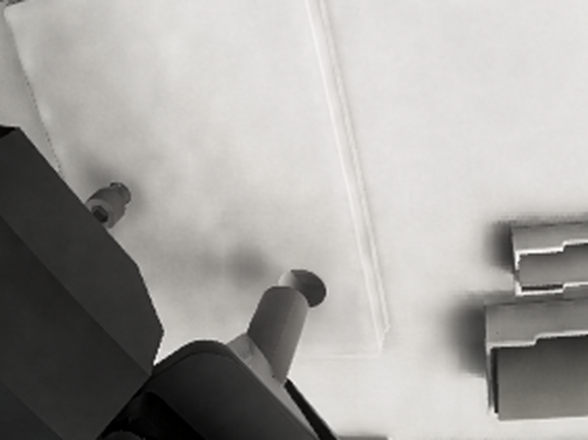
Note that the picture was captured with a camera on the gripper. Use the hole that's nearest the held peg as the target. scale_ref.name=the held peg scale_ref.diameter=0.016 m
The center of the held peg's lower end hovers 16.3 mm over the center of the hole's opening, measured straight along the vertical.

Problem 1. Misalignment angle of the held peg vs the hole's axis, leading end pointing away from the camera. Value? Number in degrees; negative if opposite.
0

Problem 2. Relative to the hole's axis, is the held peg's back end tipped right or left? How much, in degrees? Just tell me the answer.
1° right

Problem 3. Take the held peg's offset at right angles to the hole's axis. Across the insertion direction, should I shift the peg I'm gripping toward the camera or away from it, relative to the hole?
I should shift it away from the camera.

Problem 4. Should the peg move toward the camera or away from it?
away
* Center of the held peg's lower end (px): (285, 304)
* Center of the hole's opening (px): (302, 289)
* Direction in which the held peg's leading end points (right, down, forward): [0.24, -0.48, 0.85]
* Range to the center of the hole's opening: 21.9 cm
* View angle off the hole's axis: 40°
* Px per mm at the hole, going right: 2.9
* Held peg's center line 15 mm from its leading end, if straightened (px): (272, 334)
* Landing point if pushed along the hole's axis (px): (297, 275)
